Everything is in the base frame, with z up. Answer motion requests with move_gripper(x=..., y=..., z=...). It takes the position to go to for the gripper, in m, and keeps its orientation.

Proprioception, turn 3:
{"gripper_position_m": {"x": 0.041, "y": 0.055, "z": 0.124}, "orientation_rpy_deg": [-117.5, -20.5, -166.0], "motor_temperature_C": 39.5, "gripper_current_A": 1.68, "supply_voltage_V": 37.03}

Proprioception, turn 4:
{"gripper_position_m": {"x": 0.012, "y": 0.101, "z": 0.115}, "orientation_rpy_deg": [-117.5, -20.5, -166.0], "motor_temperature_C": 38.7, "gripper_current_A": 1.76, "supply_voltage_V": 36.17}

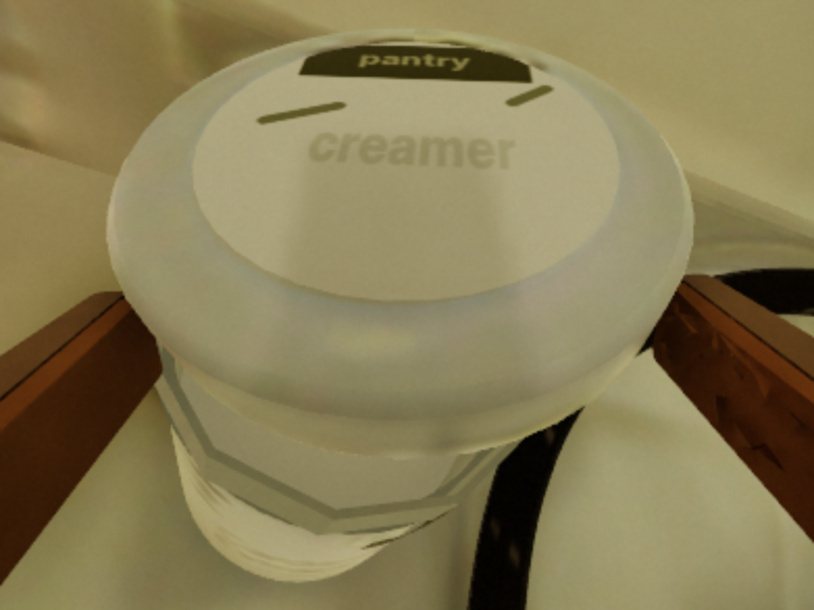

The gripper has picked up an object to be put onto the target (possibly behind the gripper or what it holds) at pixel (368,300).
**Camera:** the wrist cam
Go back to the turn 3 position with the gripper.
move_gripper(x=0.041, y=0.055, z=0.124)
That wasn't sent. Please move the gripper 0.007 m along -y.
move_gripper(x=0.012, y=0.094, z=0.115)
